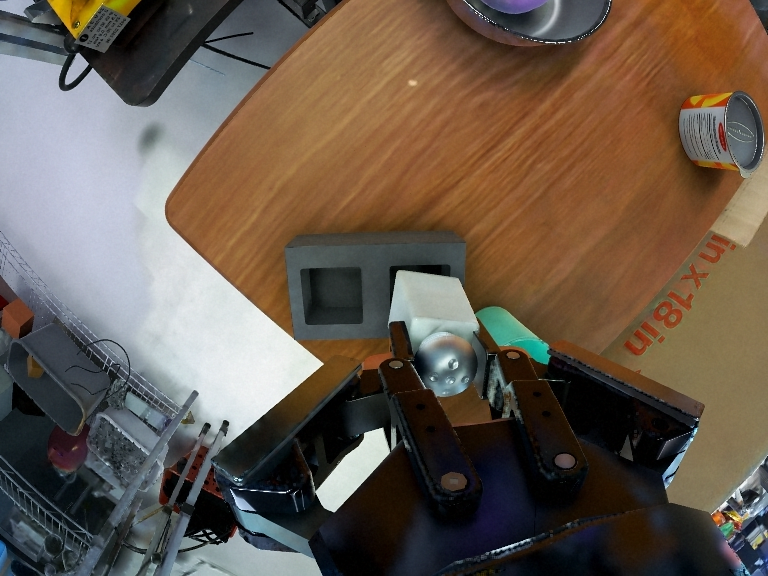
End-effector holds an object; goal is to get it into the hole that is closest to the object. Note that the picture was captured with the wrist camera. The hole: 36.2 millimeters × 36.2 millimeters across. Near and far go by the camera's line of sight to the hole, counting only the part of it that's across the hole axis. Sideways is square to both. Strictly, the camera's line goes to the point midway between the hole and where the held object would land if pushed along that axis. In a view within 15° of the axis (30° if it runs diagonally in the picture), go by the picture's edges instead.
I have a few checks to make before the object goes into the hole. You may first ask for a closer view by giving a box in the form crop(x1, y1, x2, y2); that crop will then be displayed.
crop(330, 240, 500, 410)
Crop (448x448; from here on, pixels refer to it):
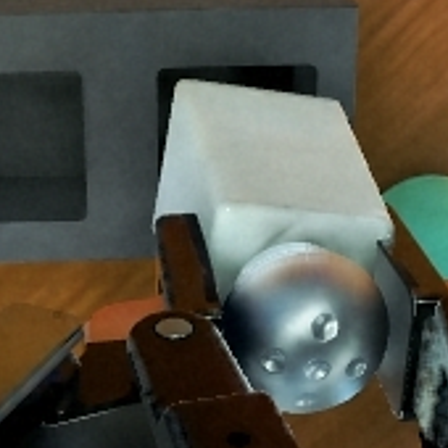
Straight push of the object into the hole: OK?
No. Roll the object 10° counterclockwise, as seen from its rear end. Then slide it straight in.
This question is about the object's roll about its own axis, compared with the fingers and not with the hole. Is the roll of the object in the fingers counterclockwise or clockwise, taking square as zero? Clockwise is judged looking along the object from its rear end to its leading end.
clockwise
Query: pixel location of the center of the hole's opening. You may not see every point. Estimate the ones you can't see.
[237, 142]
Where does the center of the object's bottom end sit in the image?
[245, 166]
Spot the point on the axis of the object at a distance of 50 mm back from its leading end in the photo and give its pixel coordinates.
[284, 275]
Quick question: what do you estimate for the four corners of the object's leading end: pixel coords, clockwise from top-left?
[176, 76], [341, 99], [307, 249], [150, 231]
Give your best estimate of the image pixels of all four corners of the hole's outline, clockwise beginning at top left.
[156, 68], [318, 64], [312, 212], [159, 218]
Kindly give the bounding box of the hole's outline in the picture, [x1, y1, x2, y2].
[156, 64, 318, 218]
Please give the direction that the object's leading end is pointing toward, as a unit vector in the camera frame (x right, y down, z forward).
[-0.03, -0.32, 0.95]
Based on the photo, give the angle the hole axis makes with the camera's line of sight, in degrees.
21°
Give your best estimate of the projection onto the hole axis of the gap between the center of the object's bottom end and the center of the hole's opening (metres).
0.0155 m
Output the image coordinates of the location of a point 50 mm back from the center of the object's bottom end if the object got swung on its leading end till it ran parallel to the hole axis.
[283, 274]
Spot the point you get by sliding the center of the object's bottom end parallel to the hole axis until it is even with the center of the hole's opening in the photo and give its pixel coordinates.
[236, 142]
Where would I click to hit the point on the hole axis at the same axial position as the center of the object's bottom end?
[246, 167]
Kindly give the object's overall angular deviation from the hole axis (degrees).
0°
